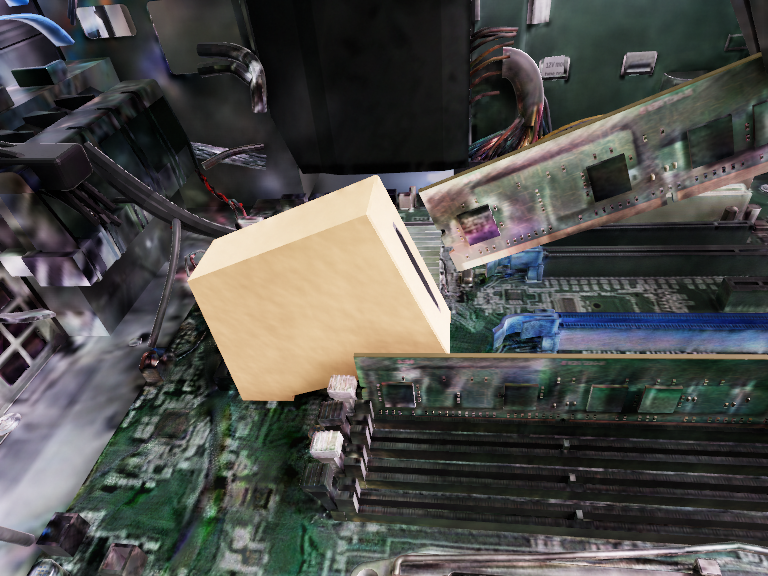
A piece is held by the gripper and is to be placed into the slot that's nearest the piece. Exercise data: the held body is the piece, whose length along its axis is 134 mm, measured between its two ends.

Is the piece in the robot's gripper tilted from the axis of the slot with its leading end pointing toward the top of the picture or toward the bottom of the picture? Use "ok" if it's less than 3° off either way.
ok
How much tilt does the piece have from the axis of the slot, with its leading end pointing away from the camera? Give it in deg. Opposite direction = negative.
-1
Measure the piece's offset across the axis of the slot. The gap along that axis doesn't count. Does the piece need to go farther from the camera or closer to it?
Closer to the camera, by 3.9 mm.
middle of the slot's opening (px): (418, 270)
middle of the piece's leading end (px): (439, 233)
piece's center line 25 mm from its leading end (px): (522, 203)
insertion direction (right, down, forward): [-0.89, 0.27, 0.36]
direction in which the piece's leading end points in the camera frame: [-0.89, 0.30, 0.34]
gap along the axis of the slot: 8.5 mm
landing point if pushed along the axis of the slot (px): (413, 241)
